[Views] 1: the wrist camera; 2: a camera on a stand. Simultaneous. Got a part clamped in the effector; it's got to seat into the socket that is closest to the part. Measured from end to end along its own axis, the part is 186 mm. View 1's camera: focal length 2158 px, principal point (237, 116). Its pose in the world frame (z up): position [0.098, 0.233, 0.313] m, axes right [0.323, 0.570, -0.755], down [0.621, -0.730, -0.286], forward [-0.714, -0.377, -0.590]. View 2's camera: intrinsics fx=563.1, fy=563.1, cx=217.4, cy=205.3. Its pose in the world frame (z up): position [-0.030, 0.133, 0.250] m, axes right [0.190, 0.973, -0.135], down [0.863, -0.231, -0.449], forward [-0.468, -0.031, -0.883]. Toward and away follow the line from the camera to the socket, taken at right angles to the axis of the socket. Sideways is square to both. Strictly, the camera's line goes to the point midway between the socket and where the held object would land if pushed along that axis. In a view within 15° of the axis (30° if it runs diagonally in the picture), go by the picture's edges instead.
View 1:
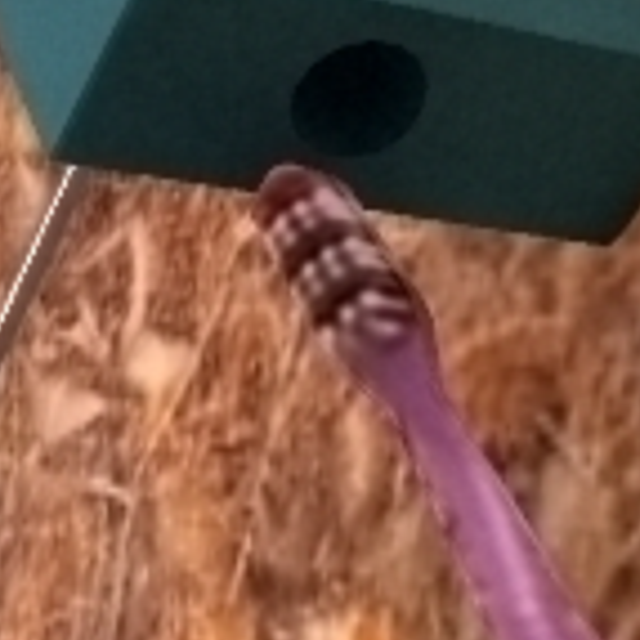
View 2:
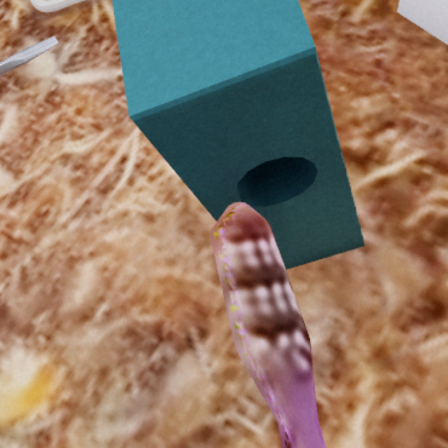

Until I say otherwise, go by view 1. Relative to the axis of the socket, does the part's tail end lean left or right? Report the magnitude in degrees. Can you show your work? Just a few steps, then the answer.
Leading end at (290, 183)
50 mm back along its center line: (459, 490)
If it were straight, that would be at (454, 493)
The difference has a component of 6.4 px right
At about 9.65 px/mm, that's 6.4 / 9.65 = 0.7 mm
Its tail end leans asin(0.7 / 50) = 1° that way, so its leading end points left
Final answer: right, 1 degree
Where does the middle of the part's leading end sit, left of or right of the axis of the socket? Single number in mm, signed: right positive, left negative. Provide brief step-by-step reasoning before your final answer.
Leading end at (290, 183), socket at (358, 102)
Gap along the axis ≈ 8.3 mm
Pushed straight in, it lands at (267, 140)
Its miss has a component of 98.4 px left
Scale that way ≈ 8.12 px/mm
Offset = 98.4 / 8.12 = 12.1 mm
Final answer: -12.1
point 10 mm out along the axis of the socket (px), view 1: (388, 153)
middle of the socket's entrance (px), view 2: (275, 183)
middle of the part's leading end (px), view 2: (235, 211)
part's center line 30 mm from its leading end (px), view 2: (274, 365)
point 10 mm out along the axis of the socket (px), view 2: (286, 224)
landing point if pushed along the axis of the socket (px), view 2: (227, 175)
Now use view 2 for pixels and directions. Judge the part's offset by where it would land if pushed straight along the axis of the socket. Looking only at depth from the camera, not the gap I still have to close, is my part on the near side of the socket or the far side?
It's on the near side.
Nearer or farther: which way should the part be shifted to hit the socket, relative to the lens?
Farther
